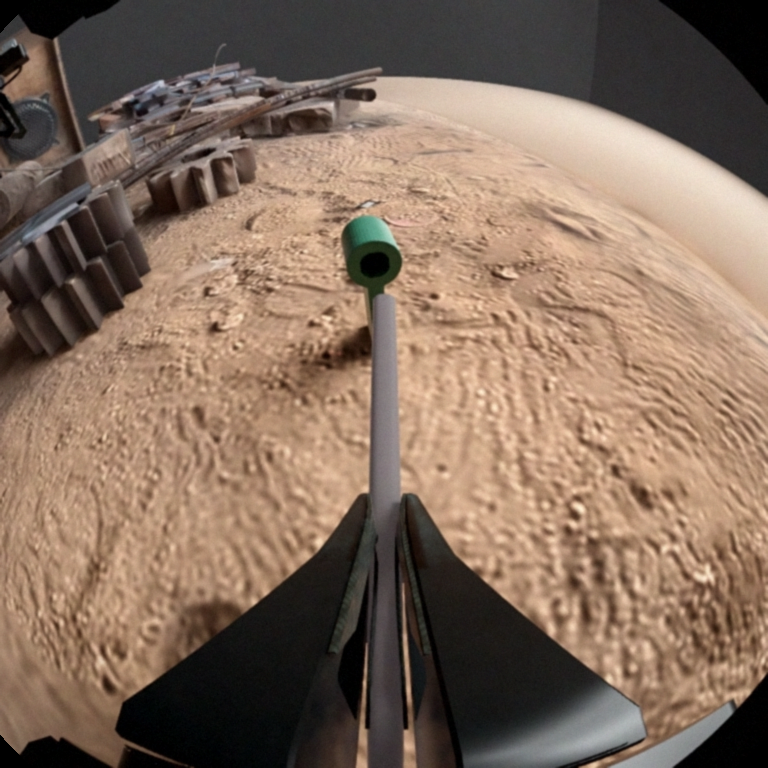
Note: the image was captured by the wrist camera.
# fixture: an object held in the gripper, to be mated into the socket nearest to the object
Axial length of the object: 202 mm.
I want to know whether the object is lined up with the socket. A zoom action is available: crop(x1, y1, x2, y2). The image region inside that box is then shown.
crop(310, 190, 490, 370)
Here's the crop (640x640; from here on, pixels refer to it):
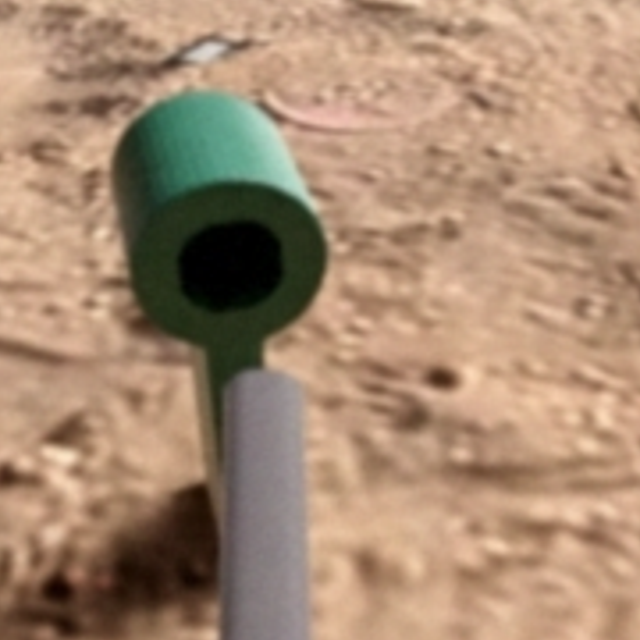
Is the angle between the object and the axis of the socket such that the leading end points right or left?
right
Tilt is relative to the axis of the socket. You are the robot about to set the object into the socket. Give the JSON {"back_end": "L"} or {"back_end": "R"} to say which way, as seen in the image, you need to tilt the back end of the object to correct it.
{"back_end": "R"}
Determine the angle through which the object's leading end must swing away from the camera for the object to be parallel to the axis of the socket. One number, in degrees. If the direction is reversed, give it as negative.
3
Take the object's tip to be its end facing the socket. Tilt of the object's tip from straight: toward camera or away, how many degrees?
Toward, 3°
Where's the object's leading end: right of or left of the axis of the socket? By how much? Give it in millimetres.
1 mm left
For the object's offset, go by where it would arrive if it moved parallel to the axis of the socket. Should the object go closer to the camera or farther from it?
Farther
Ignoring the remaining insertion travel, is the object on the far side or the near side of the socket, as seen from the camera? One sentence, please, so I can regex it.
It is on the near side.
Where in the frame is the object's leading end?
(264,399)
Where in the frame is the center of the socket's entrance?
(230,267)
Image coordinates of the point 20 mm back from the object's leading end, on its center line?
(264,521)
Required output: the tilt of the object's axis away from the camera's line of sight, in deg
42
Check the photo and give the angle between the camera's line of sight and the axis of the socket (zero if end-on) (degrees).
31
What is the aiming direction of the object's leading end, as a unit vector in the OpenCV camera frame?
[0.00, -0.82, 0.58]
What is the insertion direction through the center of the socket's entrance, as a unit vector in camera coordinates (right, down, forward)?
[-0.18, -0.75, 0.64]
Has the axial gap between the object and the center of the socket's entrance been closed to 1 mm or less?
no
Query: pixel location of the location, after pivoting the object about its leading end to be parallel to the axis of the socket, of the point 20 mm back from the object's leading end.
(299,507)
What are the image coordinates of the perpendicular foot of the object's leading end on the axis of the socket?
(283,424)
